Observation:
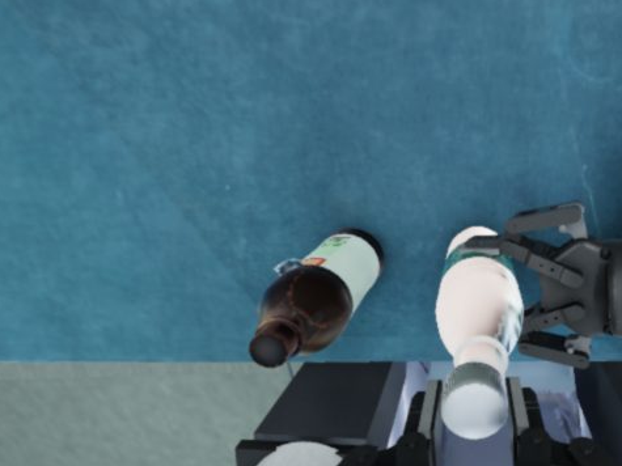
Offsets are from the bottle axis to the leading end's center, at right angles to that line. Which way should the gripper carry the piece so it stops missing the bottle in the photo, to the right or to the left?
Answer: It should carry it to the right.
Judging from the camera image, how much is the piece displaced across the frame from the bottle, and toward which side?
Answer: 3.9 mm toward the left
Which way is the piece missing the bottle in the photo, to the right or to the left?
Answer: It's missing it to the left.
